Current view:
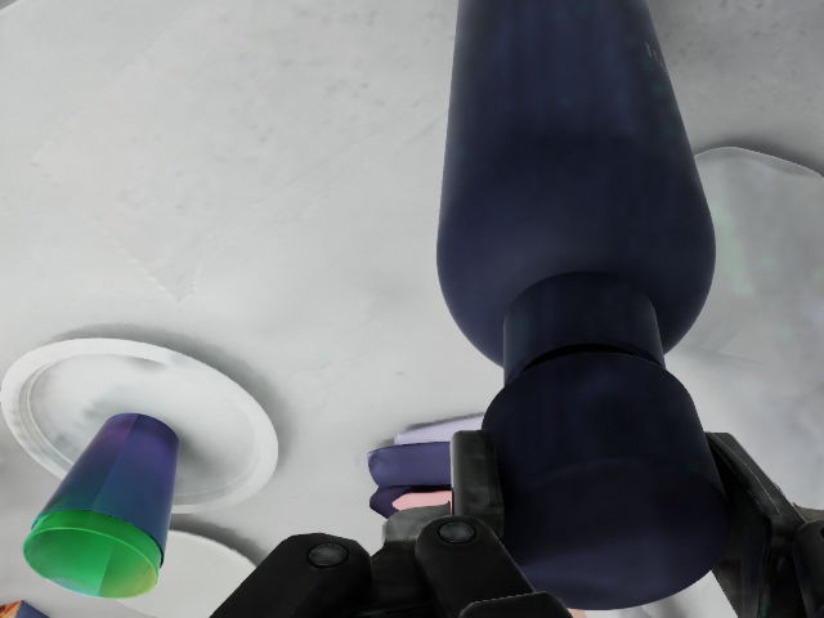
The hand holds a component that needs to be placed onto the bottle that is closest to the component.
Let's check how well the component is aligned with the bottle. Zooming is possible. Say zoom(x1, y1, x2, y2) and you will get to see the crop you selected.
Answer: zoom(300, 158, 760, 618)
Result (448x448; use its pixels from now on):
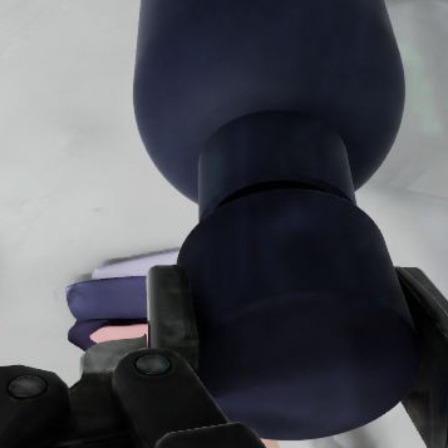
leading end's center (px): (279, 264)
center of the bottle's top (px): (278, 230)
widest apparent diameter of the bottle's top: 162 px
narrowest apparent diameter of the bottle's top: 105 px
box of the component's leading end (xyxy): [175, 186, 385, 331]
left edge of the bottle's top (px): (198, 235)
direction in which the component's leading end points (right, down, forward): [0.02, -0.62, 0.79]
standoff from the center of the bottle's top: 19.1 mm
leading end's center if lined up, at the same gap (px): (284, 297)
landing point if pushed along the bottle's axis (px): (272, 196)
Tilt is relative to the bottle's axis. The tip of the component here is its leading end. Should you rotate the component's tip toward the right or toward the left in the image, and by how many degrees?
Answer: Toward the right, 4°
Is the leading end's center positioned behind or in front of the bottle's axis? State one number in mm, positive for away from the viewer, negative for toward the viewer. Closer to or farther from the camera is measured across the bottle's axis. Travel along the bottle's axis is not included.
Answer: -11.2
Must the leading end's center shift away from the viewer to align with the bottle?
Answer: yes
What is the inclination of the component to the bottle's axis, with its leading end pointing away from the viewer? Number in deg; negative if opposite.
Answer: 4
